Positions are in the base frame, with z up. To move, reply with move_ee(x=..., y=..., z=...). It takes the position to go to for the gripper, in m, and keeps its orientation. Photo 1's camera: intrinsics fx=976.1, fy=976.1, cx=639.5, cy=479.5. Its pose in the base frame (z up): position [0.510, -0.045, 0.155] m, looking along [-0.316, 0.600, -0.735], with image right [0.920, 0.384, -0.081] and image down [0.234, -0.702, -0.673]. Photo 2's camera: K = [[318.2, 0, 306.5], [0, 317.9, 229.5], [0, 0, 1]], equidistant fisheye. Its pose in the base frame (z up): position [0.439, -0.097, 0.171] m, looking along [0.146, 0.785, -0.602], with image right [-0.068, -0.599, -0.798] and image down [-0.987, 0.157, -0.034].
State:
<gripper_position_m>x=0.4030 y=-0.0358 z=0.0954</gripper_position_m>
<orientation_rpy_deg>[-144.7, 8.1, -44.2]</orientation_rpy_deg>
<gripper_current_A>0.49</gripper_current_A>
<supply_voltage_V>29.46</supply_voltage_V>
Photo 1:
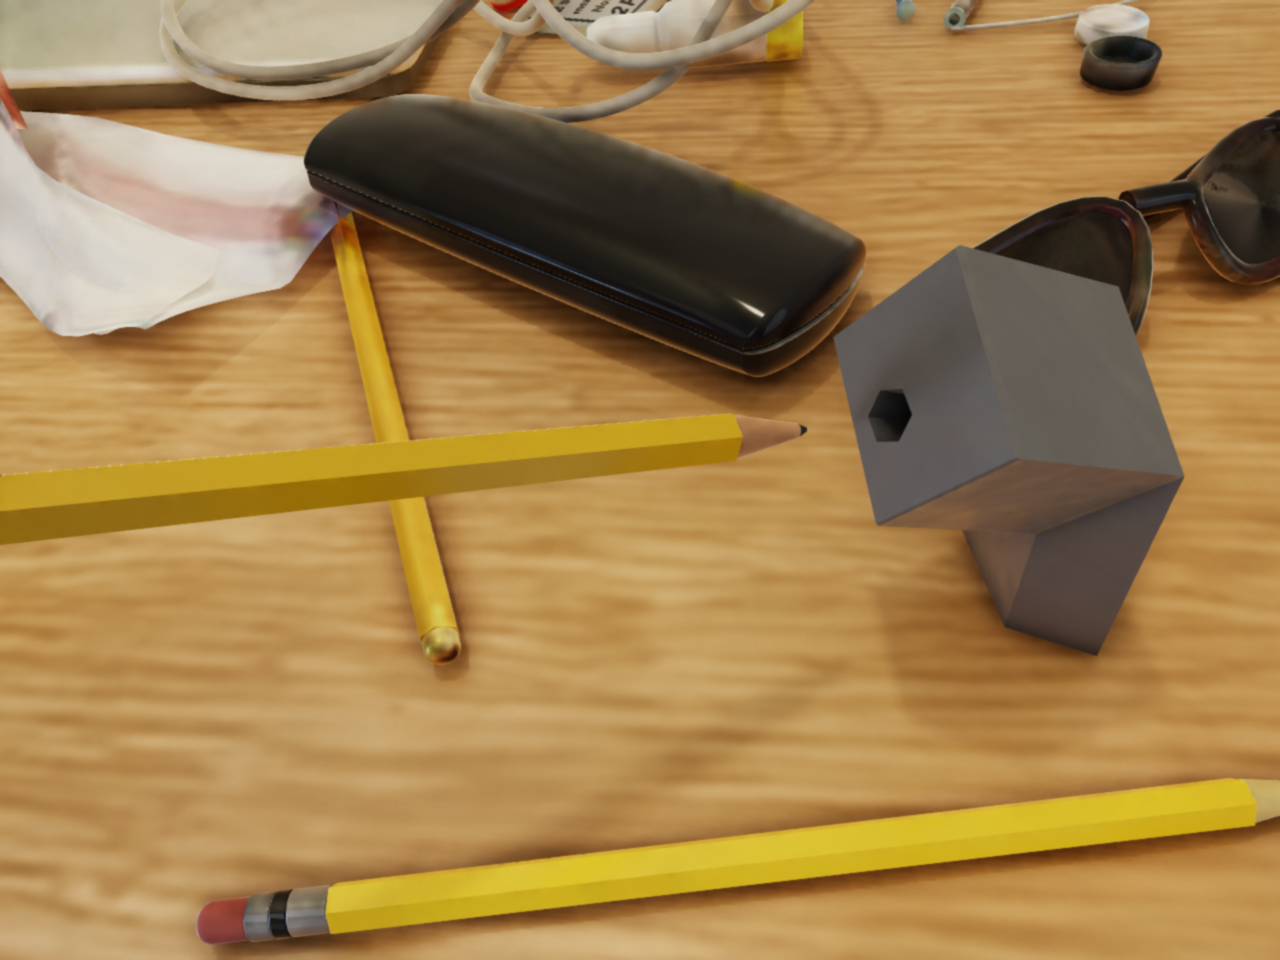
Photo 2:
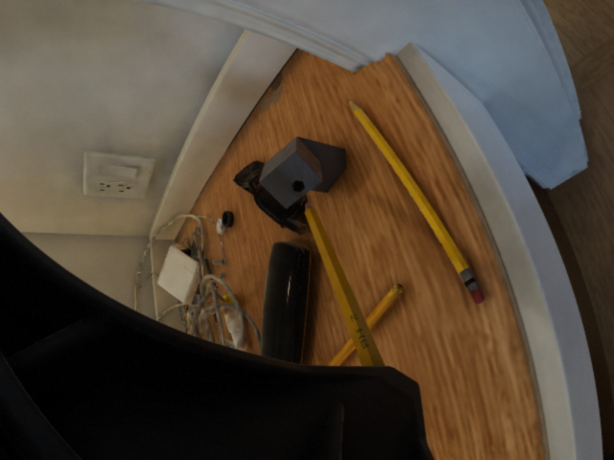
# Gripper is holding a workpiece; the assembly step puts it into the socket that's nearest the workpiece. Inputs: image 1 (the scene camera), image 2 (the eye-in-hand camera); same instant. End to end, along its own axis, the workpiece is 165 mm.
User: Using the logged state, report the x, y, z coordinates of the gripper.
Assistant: x=0.4030 y=-0.0358 z=0.0954
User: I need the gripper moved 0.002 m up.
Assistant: move_ee(x=0.4030, y=-0.0358, z=0.0974)
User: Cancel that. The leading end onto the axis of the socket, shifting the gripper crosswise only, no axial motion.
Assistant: move_ee(x=0.4098, y=-0.0373, z=0.1026)
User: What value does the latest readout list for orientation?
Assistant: [-144.7, 8.1, -44.2]
